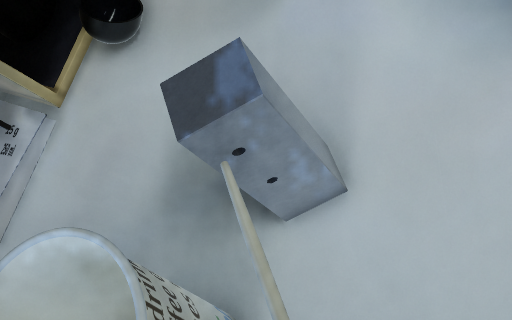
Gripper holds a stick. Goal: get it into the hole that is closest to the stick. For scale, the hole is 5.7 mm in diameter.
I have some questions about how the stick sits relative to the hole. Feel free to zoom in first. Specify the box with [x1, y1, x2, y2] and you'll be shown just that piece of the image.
[180, 130, 280, 230]
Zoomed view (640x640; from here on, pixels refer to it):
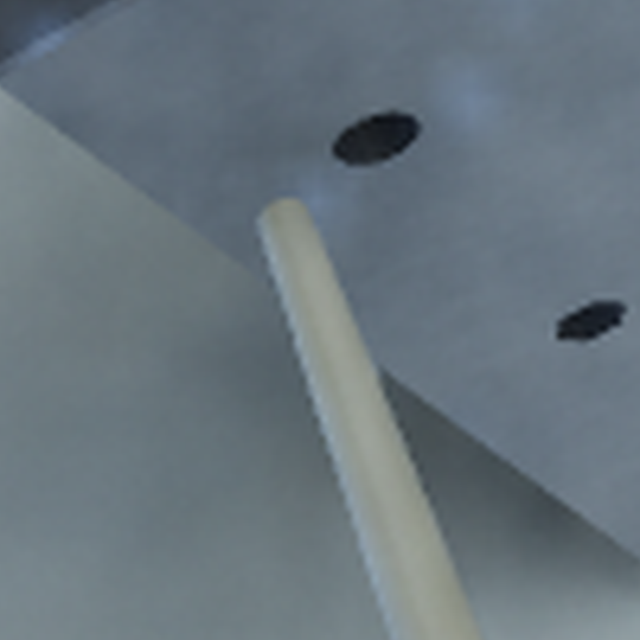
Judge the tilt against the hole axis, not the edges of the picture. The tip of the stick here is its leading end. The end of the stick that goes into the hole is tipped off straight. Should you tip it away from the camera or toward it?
toward
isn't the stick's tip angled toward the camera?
no
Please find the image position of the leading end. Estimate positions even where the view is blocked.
(282, 213)
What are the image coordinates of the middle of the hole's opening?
(376, 139)
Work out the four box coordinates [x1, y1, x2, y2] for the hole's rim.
[332, 111, 420, 165]
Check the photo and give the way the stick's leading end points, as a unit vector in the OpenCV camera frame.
[-0.29, -0.70, 0.66]
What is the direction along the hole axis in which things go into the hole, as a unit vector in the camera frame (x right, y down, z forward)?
[-0.31, -0.82, 0.49]
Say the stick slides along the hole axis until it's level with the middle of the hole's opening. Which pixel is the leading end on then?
(269, 175)
